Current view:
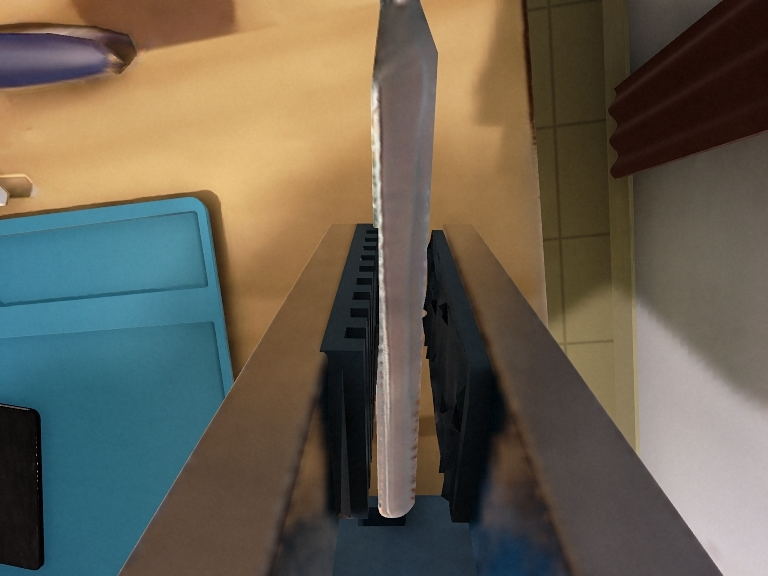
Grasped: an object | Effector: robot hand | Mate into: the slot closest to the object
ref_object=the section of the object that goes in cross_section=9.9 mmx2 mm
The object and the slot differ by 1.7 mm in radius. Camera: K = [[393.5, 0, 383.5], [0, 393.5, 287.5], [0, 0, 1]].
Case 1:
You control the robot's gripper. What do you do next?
Tilt the object's tail end 7 deg to the left, pivoting on its leading end. Turn it 14 deg clockwise, as seen from its tail end. Move the object 3.6 mm to the left. Then push it straight in.
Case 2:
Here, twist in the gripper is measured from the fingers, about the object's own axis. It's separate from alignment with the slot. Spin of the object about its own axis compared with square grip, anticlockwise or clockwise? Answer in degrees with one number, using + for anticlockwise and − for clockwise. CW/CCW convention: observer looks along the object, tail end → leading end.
+12
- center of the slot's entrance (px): (381, 516)
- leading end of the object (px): (395, 515)
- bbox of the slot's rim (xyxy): [356, 506, 405, 526]
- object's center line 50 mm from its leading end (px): (397, 369)
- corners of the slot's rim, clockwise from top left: (359, 507), (405, 506), (405, 525), (356, 526)
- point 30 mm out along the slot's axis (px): (365, 439)
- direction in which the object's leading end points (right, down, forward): [0.00, 0.89, 0.45]
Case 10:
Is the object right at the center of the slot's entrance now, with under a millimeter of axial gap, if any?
yes
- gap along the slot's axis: 0.3 mm
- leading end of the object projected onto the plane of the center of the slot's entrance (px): (395, 515)
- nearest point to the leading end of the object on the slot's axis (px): (381, 515)
